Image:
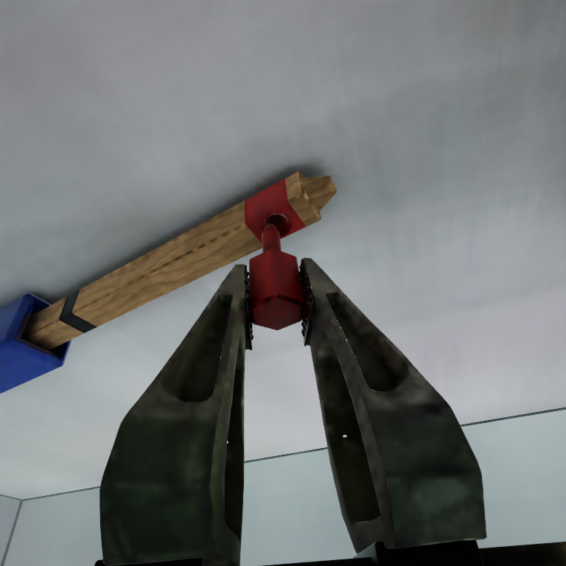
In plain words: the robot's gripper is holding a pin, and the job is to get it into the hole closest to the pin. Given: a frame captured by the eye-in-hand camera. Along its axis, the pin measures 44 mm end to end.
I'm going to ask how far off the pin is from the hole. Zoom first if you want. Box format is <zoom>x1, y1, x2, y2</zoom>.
<zoom>210, 180, 320, 290</zoom>
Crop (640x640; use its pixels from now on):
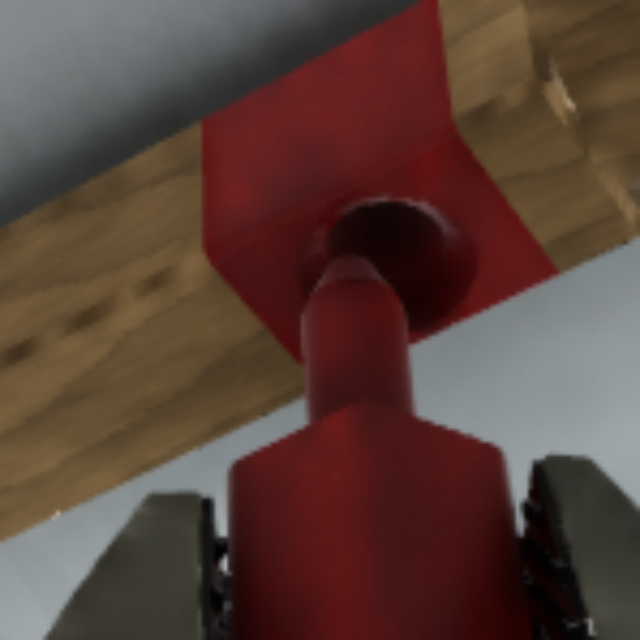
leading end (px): [349, 270]
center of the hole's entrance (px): [386, 268]
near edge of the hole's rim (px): [381, 203]
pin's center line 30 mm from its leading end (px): [376, 599]
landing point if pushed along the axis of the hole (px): [348, 246]
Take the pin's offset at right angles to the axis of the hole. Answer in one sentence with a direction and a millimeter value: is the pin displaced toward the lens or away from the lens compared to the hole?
It is displaced 2.3 mm toward the lens.
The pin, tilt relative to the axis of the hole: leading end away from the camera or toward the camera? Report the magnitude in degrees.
away, 1°
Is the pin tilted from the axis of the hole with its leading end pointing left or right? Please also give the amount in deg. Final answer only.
0°
